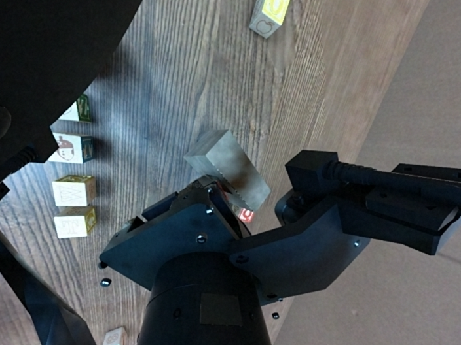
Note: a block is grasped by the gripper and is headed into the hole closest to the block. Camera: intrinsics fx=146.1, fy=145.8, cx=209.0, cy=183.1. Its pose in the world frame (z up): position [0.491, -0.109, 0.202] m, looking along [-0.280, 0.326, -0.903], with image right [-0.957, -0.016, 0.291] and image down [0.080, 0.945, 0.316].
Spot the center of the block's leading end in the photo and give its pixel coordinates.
(216, 186)
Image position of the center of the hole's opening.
(218, 184)
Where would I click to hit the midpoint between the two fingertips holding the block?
(203, 192)
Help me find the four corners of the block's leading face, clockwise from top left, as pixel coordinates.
(204, 174), (217, 180), (229, 199), (215, 191)
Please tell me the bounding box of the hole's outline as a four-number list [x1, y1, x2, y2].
[204, 174, 233, 194]
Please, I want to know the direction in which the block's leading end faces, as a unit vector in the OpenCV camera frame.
[0.73, -0.65, 0.23]
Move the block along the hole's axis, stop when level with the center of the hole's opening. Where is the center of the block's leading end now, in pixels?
(218, 183)
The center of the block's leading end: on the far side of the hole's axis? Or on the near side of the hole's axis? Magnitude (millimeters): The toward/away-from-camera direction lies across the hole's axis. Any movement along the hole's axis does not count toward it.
Hard to tell from this view: somewhere between 20 mm to the near side and 1 mm to the near side. I'd look again from closer, or from another side.
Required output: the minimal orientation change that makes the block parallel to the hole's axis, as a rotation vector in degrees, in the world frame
[1, -3, 7]
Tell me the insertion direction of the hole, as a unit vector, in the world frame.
[-0.73, -0.64, -0.25]
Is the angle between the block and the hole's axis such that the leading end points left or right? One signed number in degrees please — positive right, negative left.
+7
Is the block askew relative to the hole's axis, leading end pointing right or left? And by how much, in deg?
Right, 7°
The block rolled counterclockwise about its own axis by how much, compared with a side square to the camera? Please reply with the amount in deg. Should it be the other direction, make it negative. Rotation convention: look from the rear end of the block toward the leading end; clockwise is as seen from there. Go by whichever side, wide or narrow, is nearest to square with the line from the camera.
-35
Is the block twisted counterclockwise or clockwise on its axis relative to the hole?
Clockwise
